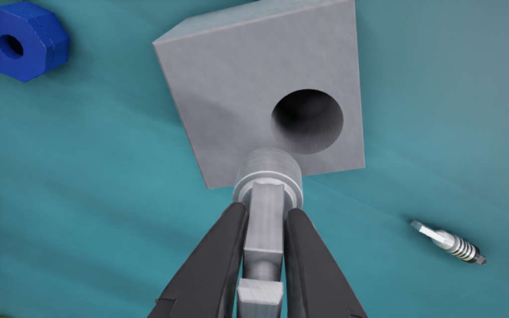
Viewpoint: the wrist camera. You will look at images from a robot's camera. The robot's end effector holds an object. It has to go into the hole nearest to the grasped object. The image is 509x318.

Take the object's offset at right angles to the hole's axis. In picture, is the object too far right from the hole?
No
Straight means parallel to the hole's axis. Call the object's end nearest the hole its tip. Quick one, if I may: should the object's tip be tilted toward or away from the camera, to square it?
Toward
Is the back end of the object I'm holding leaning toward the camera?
Yes.
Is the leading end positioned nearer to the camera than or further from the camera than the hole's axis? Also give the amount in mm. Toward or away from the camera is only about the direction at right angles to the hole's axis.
8.8 mm further
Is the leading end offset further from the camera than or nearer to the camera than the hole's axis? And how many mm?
8.8 mm further
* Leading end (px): (269, 171)
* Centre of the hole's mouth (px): (306, 123)
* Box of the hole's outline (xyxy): [270, 88, 343, 154]
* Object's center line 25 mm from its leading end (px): (265, 219)
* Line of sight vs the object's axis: 32.6°
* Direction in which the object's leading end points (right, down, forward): [0.08, -0.50, 0.86]
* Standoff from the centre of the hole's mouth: 18.5 mm
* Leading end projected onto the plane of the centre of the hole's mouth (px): (271, 144)
